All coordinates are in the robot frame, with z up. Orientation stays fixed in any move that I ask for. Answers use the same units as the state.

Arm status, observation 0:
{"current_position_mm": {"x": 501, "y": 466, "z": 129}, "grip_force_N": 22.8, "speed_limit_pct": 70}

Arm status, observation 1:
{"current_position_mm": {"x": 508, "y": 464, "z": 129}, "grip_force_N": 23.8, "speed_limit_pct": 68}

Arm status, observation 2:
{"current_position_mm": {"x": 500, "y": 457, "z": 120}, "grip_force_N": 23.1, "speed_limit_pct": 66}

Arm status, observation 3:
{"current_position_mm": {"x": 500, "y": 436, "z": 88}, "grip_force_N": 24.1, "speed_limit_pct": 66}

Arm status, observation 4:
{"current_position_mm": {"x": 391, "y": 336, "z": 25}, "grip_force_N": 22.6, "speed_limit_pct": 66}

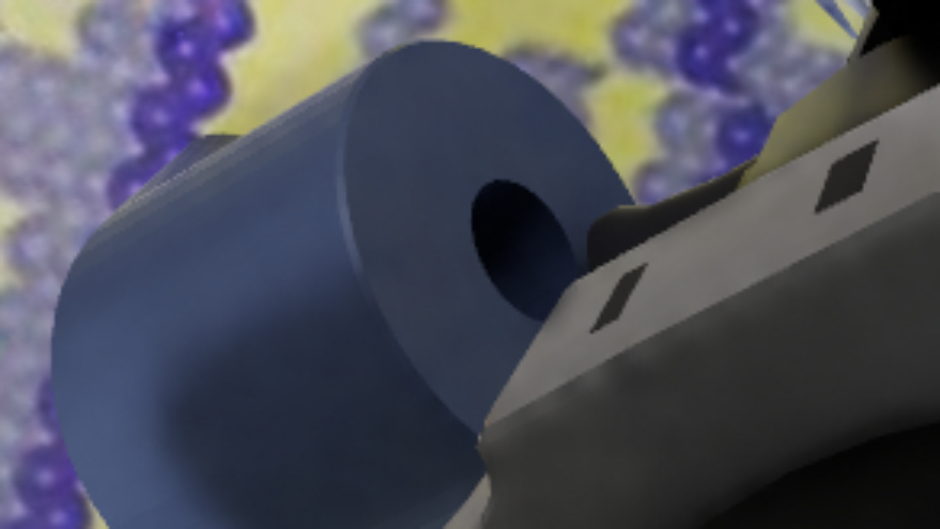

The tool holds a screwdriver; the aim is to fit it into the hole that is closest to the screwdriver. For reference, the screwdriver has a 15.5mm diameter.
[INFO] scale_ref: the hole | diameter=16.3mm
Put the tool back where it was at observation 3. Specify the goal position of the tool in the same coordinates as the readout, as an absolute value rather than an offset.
{"x": 500, "y": 436, "z": 88}
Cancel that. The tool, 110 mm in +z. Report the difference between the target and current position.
{"x": 0, "y": 0, "z": 110}
